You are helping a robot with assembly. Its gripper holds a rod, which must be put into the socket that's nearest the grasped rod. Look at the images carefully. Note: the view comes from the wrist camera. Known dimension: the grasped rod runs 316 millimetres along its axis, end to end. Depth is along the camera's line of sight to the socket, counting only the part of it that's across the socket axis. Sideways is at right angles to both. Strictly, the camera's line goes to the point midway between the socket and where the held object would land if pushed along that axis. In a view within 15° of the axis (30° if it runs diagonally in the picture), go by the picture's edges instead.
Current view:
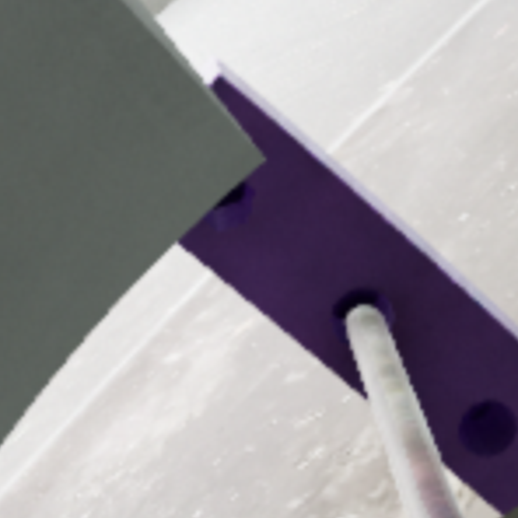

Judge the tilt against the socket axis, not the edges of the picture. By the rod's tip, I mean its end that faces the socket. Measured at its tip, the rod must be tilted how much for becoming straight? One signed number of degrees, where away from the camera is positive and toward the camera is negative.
+3.6°
